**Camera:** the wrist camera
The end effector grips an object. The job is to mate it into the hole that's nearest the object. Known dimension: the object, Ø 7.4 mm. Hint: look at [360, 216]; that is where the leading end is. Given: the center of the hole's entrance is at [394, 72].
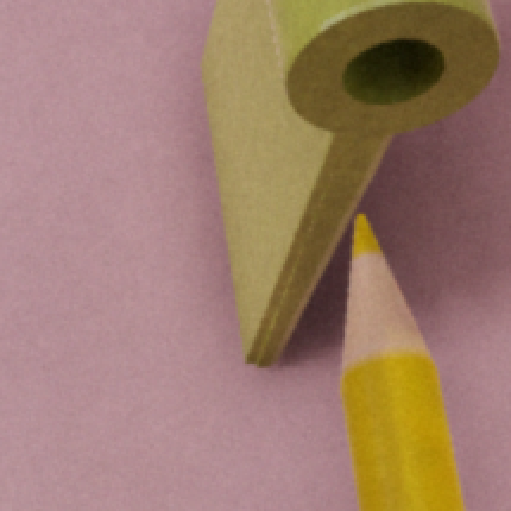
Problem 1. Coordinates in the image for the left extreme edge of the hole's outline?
[341, 84]
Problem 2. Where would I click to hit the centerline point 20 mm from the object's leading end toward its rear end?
[404, 463]
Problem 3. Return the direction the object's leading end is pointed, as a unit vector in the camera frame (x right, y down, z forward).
[-0.18, -0.82, 0.54]
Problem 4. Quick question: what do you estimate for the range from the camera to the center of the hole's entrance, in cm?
11.6 cm
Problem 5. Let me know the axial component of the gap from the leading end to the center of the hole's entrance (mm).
9 mm
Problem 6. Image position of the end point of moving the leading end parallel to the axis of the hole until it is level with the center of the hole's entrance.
[341, 128]
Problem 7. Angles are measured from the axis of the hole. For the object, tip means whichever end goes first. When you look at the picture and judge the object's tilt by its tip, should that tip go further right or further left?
The tip should go further left.
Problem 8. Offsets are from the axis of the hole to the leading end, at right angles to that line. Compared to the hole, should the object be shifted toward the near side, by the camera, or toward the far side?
Toward the near side, 6 mm.
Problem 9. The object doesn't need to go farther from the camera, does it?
No, it doesn't.
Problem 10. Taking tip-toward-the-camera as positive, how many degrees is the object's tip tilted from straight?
4.0 degrees
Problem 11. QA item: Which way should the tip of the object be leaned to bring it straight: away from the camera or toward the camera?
The tip should be leaned 4.0° away from the camera.
